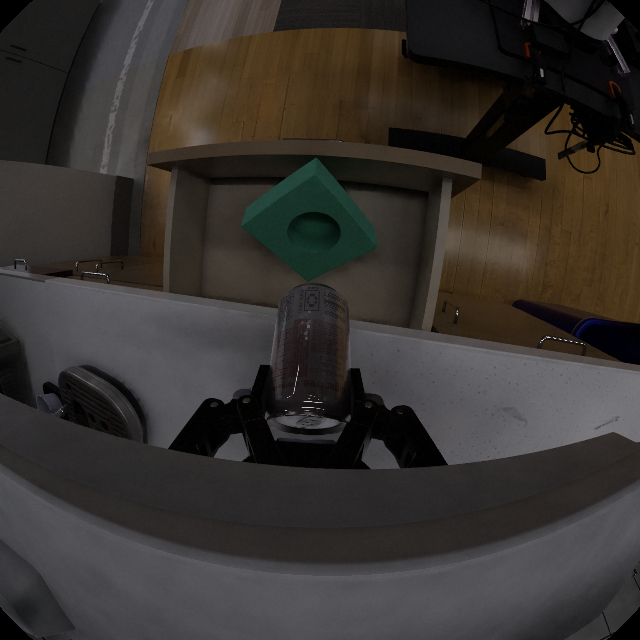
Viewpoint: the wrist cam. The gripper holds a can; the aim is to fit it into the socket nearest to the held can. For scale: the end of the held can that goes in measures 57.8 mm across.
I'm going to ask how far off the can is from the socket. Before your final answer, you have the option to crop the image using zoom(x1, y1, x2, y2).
zoom(170, 160, 510, 500)
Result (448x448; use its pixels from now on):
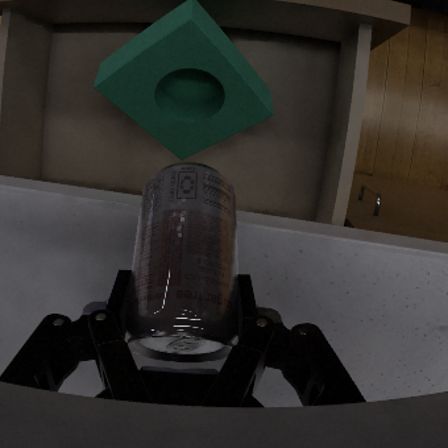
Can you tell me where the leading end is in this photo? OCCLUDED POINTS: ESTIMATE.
(189, 185)
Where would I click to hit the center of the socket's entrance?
(189, 96)
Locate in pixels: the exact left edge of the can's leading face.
(152, 183)
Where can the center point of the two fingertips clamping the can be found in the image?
(183, 282)
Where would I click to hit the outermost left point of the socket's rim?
(154, 95)
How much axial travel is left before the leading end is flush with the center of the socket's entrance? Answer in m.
0.1061 m
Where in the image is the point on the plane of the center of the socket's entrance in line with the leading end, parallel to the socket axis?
(194, 82)
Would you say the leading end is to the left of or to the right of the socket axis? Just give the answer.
right
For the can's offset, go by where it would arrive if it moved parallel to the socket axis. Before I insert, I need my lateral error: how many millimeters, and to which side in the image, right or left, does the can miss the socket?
3.1 mm, right
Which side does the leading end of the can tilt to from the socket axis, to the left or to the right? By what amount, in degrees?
1° right
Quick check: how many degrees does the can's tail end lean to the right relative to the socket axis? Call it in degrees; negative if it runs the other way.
-1
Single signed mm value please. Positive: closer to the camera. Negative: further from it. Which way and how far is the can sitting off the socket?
15.1
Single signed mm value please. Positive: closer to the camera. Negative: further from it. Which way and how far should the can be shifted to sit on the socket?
-15.1
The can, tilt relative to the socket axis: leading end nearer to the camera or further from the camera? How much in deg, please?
1° further
